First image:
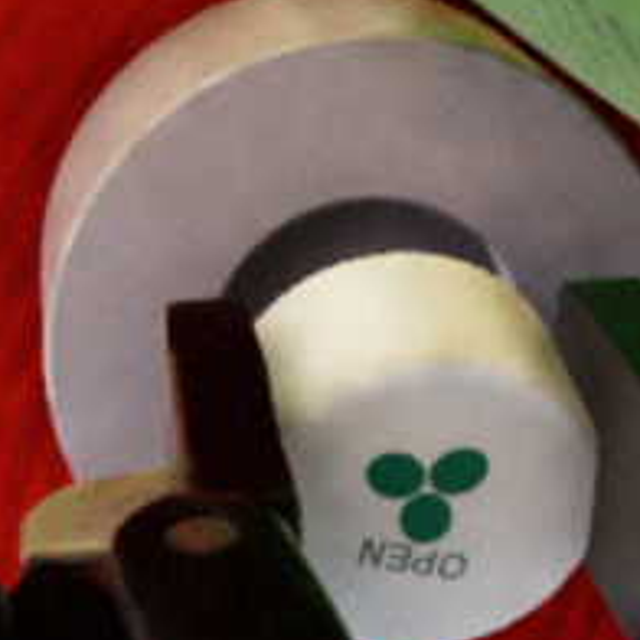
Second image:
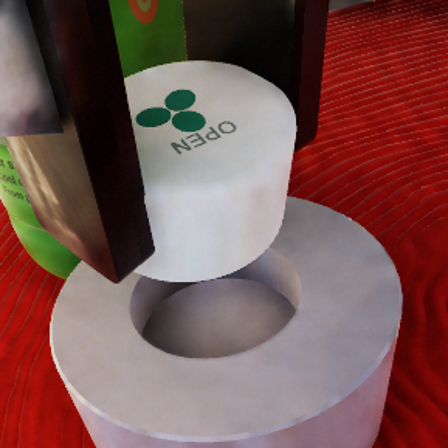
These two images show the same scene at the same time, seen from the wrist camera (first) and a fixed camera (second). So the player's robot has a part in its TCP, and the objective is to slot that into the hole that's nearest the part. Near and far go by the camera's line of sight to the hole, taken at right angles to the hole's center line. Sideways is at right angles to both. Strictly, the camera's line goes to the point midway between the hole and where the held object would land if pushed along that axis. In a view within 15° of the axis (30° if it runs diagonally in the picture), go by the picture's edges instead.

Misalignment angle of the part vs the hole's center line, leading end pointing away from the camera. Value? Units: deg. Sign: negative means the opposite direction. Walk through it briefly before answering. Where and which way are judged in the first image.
Leading end at x=388, y=396
10 mm back along its center line: x=409, y=459
If it were straight, that would be at x=409, y=439
The difference has a component of 19.1 px further from the camera
At about 11.0 px/mm, that's 19.1 / 11.0 = 1.7 mm
Its rear end leans asin(1.7 / 10) = 10° that way, so its leading end points nearer to the camera
=> -10
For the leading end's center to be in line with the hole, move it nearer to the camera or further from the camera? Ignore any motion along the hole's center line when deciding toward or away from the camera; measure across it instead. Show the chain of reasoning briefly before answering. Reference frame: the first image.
The first image: leading end at x=388, y=396, hole at x=367, y=351
The second image: leading end at x=187, y=214, hole at x=212, y=293
Let g be the gap along the axis, d the offset away from the first image's camera, and s the offset to the right in the first image
s ≈ -0.1 mm
In the first image it looks 4.4 mm out along the axis: 0.37 g + 0.93 d = 4.4
In the second image it looks 13.3 mm out along the axis: 0.73 g - 0.32 d + 0.6 s = 13.3
Solving: g = 17.3 mm, d = -2.2 mm
=> Further
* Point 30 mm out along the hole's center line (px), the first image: x=427, y=473
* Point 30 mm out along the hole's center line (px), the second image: x=188, y=141
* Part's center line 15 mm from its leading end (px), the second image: x=185, y=133
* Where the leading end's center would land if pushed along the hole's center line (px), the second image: x=200, y=292
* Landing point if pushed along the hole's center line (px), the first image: x=357, y=332
